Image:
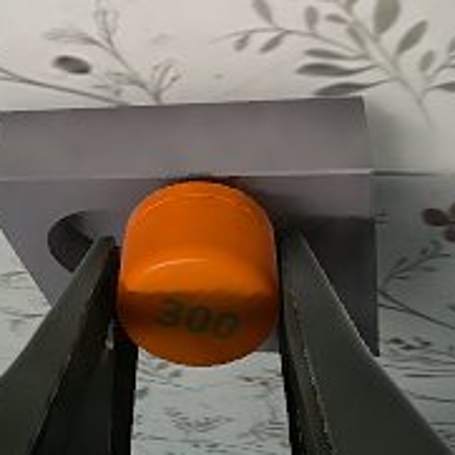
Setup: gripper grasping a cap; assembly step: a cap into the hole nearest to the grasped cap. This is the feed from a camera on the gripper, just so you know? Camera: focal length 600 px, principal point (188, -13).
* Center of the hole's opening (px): (122, 254)
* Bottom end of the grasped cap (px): (199, 239)
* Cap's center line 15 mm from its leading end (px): (198, 304)
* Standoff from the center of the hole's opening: 6 mm
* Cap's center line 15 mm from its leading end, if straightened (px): (190, 315)
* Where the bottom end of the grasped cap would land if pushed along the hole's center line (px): (202, 211)

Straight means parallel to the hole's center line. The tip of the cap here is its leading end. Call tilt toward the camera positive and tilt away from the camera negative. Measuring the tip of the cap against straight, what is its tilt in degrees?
-14°

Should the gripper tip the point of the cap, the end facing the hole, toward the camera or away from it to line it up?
Toward the camera

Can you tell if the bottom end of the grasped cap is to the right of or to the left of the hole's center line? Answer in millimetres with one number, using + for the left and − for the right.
-16

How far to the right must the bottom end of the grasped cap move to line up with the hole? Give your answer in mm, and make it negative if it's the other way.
-16

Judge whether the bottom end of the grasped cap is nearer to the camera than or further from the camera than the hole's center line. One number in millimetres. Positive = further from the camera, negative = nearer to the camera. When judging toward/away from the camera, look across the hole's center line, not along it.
-23

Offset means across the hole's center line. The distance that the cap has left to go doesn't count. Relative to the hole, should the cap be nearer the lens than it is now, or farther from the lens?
Farther
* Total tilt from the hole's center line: 14 degrees
